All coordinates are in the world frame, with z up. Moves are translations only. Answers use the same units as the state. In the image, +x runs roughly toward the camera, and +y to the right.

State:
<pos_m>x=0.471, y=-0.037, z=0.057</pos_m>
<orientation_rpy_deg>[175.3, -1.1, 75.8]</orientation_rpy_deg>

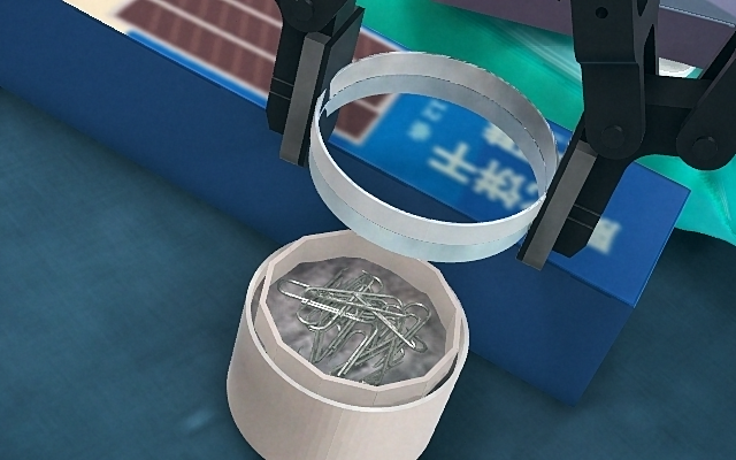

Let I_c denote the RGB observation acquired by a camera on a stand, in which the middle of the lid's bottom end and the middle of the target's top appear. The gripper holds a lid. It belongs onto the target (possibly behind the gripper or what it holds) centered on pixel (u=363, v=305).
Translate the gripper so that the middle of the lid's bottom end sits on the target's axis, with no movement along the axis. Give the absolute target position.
x=0.494, y=-0.043, z=0.057

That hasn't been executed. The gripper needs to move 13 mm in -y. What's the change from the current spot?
x=0.000, y=-0.013, z=0.000
